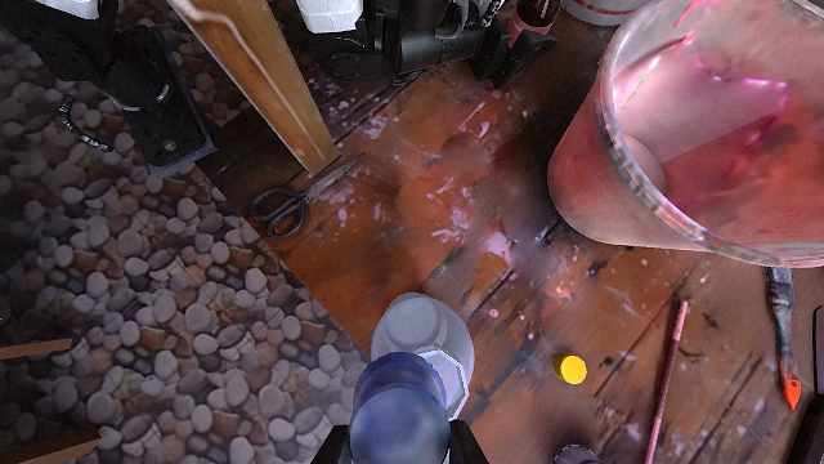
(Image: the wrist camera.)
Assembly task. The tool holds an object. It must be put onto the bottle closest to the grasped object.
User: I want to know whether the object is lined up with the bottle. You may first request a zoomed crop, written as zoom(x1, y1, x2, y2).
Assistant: zoom(220, 194, 490, 464)
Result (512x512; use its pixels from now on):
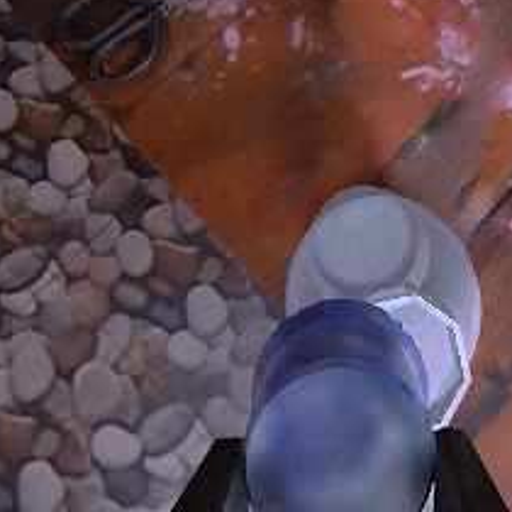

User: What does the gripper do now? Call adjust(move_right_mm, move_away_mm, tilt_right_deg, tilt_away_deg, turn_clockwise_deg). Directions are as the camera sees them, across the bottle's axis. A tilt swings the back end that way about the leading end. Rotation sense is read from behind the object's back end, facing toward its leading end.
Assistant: adjust(12.8, 0.2, 1, -9, 0)

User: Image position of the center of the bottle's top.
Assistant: [404, 367]

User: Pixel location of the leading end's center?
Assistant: [340, 387]

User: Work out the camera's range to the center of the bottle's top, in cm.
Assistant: 11.9 cm

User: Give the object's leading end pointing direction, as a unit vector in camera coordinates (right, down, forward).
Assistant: [-0.03, 0.04, 1.00]

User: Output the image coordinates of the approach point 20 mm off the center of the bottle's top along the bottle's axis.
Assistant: [418, 412]

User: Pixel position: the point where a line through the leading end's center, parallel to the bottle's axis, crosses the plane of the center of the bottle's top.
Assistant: [340, 377]

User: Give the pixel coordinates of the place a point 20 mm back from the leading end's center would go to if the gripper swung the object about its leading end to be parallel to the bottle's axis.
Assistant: [339, 440]
